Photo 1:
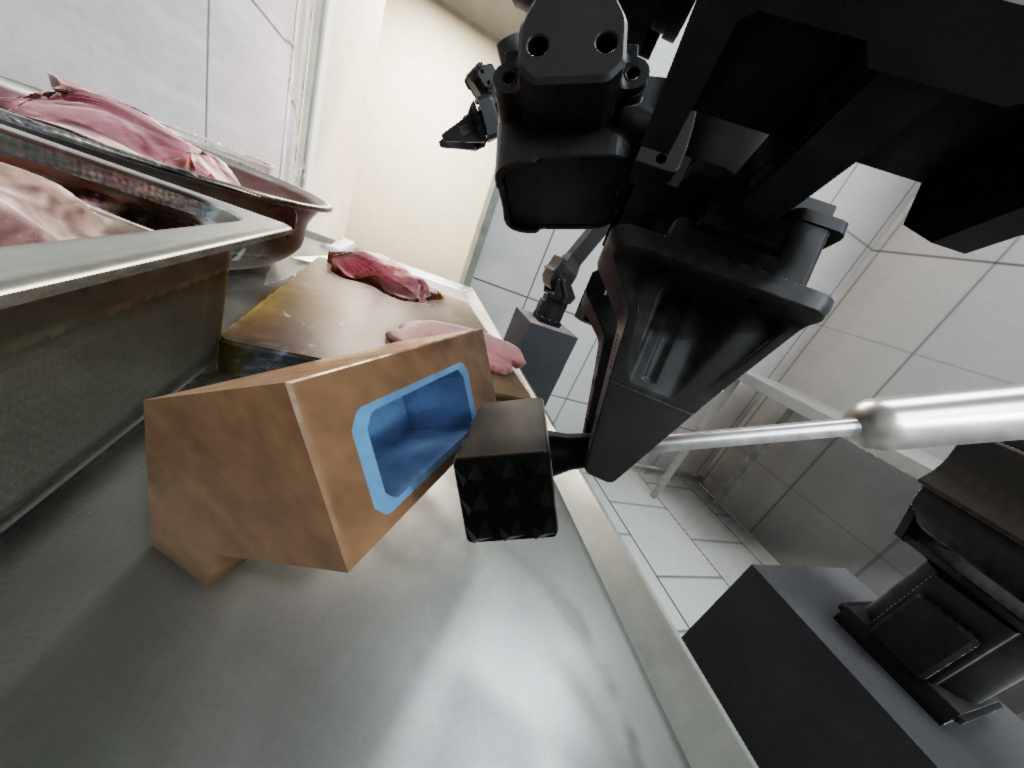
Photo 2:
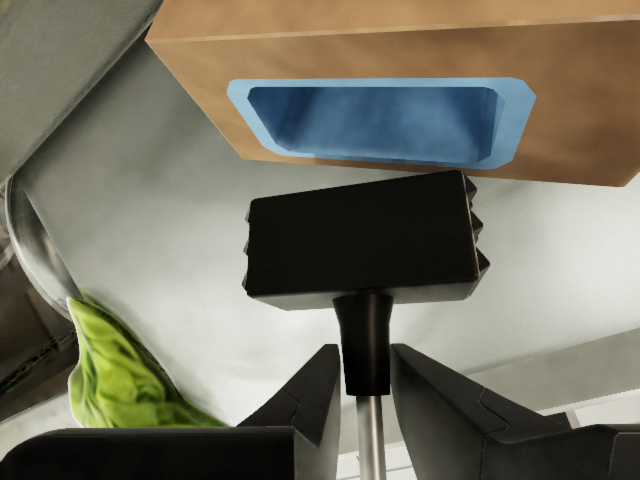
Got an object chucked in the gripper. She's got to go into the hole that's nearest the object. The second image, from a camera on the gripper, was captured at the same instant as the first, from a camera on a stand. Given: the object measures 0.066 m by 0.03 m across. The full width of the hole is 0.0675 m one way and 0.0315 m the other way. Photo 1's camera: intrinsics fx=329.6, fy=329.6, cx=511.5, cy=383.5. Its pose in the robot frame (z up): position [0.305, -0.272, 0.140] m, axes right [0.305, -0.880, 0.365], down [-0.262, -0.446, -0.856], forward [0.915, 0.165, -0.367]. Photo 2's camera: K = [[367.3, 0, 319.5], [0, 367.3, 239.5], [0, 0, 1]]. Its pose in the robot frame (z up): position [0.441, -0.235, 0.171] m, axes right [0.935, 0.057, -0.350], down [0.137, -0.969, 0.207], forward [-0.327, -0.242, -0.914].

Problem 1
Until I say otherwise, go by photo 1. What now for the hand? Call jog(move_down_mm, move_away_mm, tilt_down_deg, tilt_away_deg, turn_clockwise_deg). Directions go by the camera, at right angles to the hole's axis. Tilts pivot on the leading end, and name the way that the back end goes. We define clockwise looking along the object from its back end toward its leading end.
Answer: jog(-15.5, -4.3, 3, -15, 0)
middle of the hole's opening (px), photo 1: (432, 422)
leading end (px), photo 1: (474, 459)
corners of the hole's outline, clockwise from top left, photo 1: (363, 415), (461, 367), (473, 426), (389, 505)
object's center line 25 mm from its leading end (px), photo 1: (537, 454)
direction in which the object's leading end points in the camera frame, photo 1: [-0.99, 0.11, 0.08]
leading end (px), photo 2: (357, 203)
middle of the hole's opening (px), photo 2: (367, 126)
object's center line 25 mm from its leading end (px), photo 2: (361, 282)
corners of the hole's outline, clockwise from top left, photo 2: (239, 86), (509, 86), (487, 164), (280, 151)
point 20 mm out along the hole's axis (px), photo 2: (352, 189)
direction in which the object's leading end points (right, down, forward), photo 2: [-0.02, -0.95, 0.32]
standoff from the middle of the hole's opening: 16.8 mm
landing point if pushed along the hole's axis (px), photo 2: (367, 157)
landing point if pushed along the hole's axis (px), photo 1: (438, 460)
